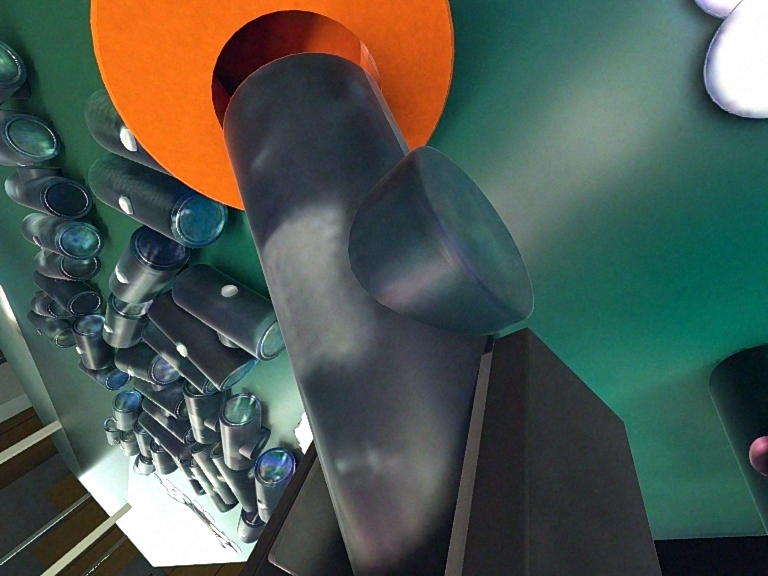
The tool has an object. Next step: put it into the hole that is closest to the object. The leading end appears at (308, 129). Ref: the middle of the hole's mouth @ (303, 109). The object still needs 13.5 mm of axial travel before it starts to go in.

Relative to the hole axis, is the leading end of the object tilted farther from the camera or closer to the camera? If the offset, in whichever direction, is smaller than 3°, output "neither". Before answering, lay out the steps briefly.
If it were straight, the object would be seen about 37° from end-on
It's seen about 46° from end-on
Its tail end leans 46 - 37 = 9° farther from the camera, so its leading end points closer to the camera
So: closer

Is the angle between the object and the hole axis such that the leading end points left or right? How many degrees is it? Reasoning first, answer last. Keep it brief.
Leading end at (308, 129)
50 mm back along its center line: (366, 278)
If it were straight, that would be at (347, 269)
The difference has a component of 17.4 px right
At about 4.1 px/mm, that's 17.4 / 4.1 = 4.2 mm
Its tail end leans asin(4.2 / 50) = 5° that way, so its leading end points left
So: left, 5°

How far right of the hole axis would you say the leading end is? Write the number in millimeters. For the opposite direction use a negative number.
-0.3

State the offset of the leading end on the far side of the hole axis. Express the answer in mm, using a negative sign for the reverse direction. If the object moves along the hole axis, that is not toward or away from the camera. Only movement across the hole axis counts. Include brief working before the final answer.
Leading end at (308, 129), hole at (303, 109)
Gap along the axis ≈ 13.5 mm
Pushed straight in, it lands at (300, 101)
Its miss has a component of 8.3 px closer to the camera
Scale that way ≈ 3.06 px/mm
Offset = 8.3 / 3.06 = 2.7 mm
So: -2.7

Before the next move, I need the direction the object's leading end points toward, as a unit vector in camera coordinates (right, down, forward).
[-0.36, -0.89, 0.27]
